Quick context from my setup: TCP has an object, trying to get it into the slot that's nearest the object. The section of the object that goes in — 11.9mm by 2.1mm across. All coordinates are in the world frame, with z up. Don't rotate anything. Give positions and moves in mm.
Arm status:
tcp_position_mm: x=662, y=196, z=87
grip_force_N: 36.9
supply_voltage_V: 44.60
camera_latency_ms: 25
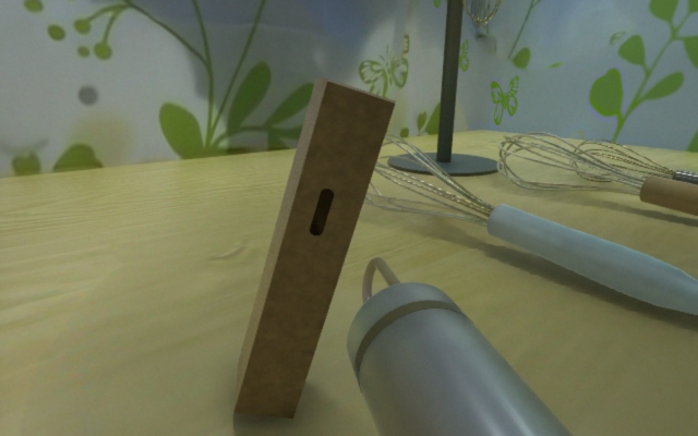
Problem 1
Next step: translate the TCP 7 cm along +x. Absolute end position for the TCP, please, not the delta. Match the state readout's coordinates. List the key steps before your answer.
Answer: Now at x=662, y=196, z=87
Move by x=70, y=0, z=0
x: 662 + 70 = 732
y: 196 + 0 = 196
z: 87 + 0 = 87
So: x=732, y=196, z=87
